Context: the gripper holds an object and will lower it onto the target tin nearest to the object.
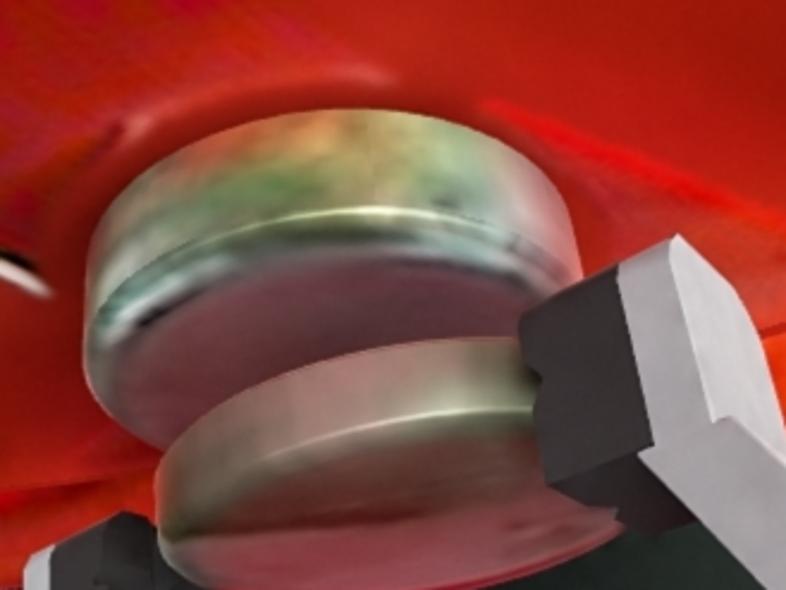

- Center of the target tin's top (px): (340, 372)
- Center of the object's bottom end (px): (409, 458)
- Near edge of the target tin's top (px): (317, 217)
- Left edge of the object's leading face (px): (159, 496)
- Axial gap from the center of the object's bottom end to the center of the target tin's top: 11.5 mm
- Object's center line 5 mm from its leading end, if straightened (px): (414, 501)
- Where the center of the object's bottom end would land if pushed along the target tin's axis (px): (398, 364)
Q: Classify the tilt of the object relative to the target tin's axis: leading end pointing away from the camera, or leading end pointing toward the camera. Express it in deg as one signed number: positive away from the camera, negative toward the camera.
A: -3
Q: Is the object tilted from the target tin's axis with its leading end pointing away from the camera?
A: No
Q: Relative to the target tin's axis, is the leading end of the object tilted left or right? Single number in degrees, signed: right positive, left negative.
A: -3
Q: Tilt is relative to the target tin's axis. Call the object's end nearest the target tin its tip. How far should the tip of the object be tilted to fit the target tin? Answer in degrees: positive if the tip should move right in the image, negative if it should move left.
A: +3°
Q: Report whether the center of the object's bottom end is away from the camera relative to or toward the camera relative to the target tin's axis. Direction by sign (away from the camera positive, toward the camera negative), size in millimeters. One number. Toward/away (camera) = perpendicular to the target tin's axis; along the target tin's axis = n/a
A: -0.4
